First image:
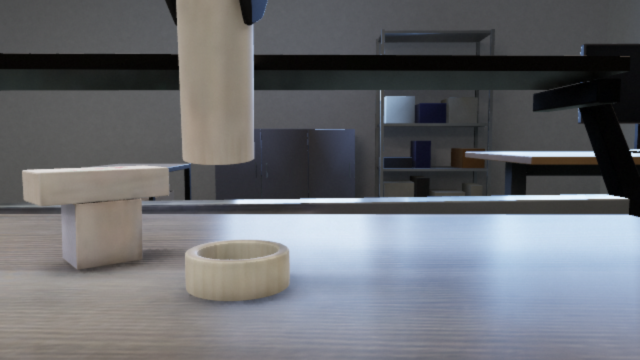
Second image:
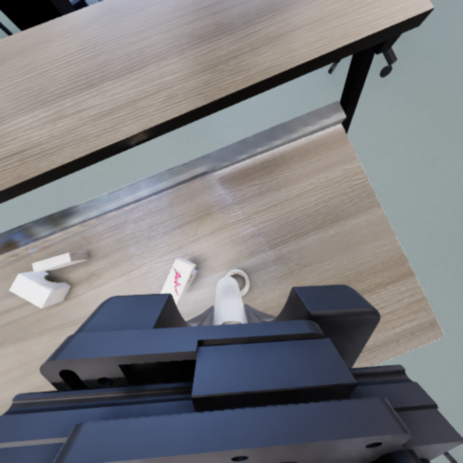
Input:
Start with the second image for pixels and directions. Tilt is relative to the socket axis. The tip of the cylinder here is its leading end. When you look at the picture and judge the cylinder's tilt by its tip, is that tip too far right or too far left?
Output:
The tip is too far left.
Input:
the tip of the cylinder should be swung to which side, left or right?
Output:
right
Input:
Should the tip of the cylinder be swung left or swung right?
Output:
It should be swung right.
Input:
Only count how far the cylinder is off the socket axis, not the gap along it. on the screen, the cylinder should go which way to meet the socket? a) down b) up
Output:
a
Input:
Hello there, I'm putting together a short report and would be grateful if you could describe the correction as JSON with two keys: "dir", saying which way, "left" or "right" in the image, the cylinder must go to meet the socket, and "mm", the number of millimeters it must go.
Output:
{"dir": "right", "mm": 12.7}
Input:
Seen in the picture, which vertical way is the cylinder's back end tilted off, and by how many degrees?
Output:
Down, 7.3°
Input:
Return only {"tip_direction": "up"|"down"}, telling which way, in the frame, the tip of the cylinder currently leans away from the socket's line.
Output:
{"tip_direction": "up"}
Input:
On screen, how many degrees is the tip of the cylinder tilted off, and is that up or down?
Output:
7.3°, up
